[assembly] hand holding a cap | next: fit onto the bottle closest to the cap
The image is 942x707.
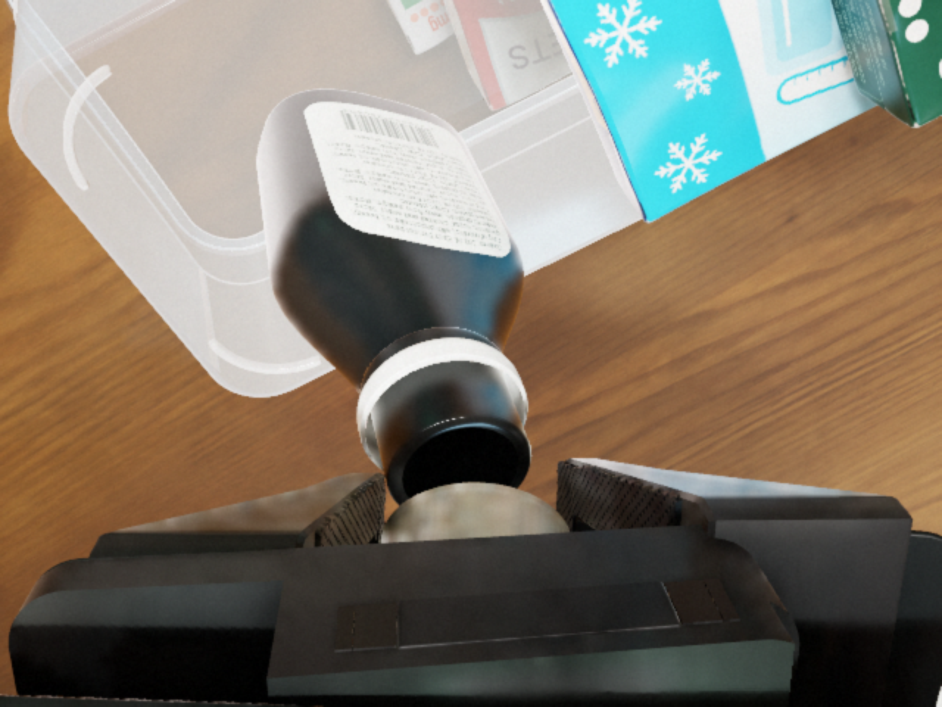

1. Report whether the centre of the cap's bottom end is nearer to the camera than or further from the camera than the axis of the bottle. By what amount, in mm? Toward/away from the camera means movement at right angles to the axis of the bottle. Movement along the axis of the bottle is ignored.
4.6 mm further

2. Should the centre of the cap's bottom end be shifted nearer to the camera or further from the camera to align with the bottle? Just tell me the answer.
Nearer

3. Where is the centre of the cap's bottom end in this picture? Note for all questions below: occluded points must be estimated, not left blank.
(476, 544)

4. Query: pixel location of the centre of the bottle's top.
(460, 471)

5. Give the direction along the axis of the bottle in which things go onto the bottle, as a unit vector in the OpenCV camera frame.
[-0.22, -0.61, 0.76]

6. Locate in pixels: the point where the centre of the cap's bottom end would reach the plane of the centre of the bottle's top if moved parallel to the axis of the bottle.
(460, 491)
